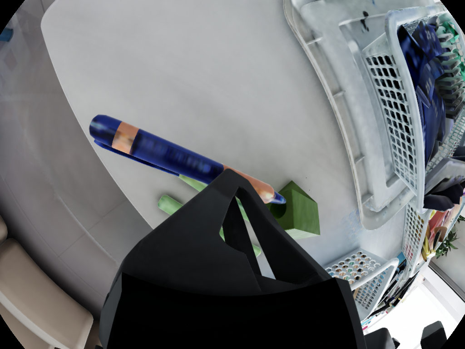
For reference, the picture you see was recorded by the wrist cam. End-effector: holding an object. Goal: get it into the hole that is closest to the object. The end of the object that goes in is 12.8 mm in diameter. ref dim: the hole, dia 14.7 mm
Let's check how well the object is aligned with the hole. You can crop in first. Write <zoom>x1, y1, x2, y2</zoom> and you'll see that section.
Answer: <zoom>230, 150, 330, 250</zoom>
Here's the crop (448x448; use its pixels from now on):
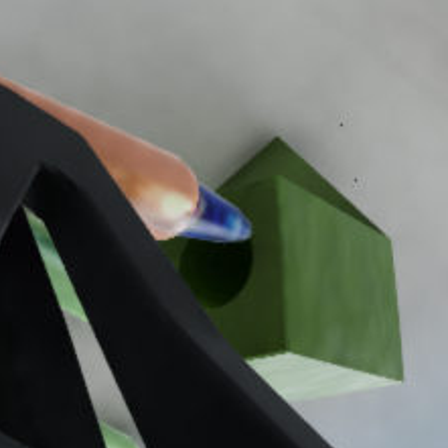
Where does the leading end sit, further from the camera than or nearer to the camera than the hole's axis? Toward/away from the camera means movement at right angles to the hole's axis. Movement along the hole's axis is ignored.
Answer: Nearer
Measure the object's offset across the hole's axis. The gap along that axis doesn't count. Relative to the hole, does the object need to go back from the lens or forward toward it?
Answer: Back from the lens, 5 mm.
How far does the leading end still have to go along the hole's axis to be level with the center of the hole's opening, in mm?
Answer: 3 mm
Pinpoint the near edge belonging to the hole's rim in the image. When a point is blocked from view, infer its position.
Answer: [248, 278]
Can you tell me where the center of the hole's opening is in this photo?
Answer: [214, 263]
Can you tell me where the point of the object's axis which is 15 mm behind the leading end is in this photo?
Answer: [176, 204]
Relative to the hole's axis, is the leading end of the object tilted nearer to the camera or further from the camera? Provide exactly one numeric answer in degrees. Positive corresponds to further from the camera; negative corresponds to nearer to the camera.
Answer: -6
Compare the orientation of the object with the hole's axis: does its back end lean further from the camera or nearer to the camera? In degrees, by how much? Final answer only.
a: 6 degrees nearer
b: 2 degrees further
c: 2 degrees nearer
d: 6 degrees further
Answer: d
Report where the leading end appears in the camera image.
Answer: [244, 230]
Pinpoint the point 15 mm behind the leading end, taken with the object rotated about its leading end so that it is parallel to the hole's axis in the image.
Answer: [185, 203]
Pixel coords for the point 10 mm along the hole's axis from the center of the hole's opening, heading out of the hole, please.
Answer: [176, 248]
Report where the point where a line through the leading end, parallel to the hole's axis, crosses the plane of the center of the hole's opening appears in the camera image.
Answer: [254, 235]
